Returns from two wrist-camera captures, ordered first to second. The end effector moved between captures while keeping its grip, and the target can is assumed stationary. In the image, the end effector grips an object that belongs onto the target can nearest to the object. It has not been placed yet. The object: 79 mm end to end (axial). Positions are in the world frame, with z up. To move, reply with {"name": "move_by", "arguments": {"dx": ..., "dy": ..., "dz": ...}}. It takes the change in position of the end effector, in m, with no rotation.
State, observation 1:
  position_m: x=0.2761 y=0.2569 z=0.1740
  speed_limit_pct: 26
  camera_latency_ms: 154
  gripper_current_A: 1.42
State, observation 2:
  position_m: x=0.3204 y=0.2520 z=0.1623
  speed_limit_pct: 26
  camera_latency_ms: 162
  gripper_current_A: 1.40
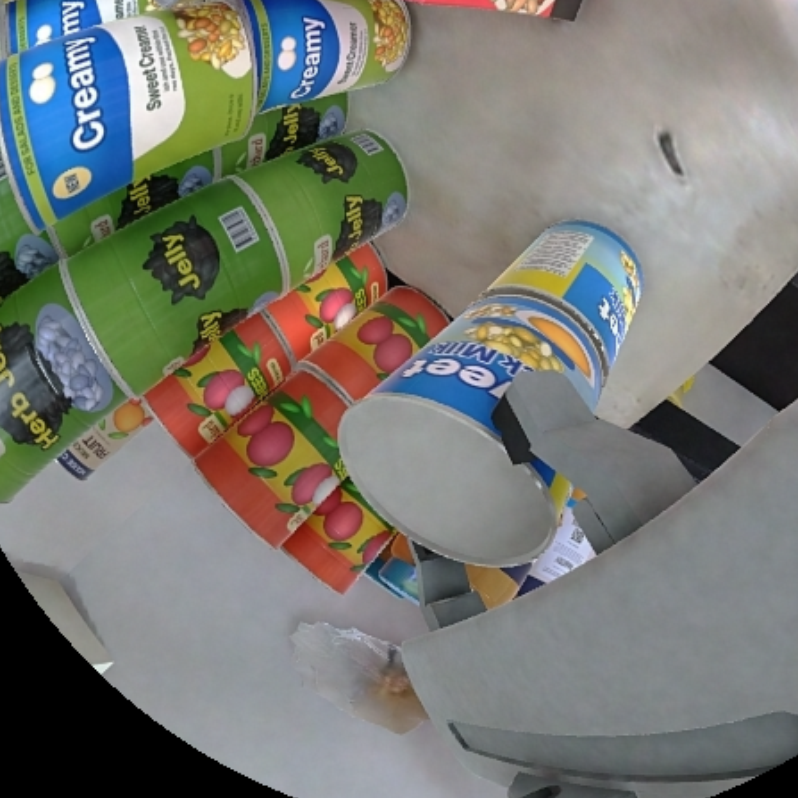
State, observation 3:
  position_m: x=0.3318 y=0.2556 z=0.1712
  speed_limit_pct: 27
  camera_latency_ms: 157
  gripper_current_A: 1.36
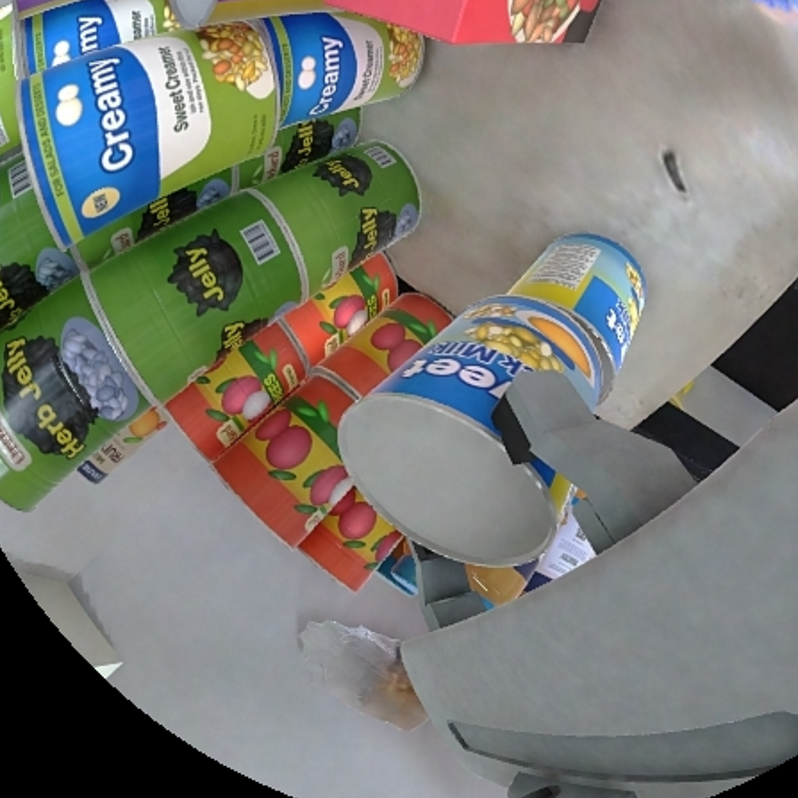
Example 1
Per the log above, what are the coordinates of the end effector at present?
x=0.3318 y=0.2556 z=0.1712
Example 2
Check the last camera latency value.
157 ms
